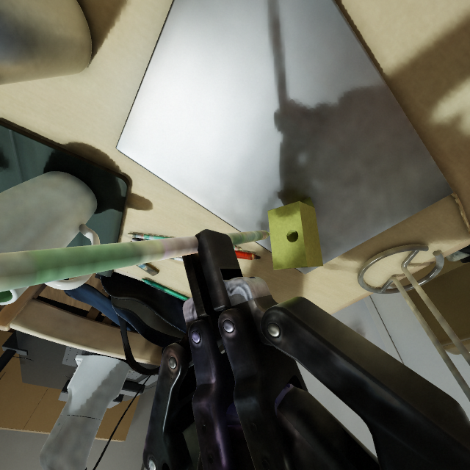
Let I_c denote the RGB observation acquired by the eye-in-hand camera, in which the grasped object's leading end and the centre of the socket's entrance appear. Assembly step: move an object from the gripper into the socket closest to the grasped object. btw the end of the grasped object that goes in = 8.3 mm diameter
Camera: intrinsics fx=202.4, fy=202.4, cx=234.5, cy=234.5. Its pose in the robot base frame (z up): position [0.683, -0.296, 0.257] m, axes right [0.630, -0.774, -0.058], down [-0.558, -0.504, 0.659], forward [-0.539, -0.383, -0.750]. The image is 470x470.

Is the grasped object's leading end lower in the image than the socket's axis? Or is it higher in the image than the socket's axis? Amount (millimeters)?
Lower, 1 mm
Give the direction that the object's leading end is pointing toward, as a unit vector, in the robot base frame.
[-0.13, -0.69, -0.72]
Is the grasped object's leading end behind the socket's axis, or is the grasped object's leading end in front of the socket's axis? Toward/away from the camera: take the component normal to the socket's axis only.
Behind
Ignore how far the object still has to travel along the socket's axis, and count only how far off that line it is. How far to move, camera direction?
5 mm toward the camera.
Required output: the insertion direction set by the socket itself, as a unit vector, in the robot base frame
[0.00, -0.85, -0.52]
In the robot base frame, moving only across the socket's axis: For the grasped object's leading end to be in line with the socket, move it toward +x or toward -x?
+x
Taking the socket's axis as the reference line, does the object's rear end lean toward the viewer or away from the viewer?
Toward
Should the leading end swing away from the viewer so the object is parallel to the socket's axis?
No
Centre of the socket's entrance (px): [292, 236]
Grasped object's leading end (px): [270, 233]
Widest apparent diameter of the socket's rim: 13 px
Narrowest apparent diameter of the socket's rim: 12 px
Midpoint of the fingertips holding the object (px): [203, 239]
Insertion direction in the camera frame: [0.69, 0.08, 0.72]
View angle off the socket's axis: 28 degrees
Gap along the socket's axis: 34 mm
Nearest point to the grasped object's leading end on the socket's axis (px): [274, 233]
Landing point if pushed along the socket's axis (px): [287, 236]
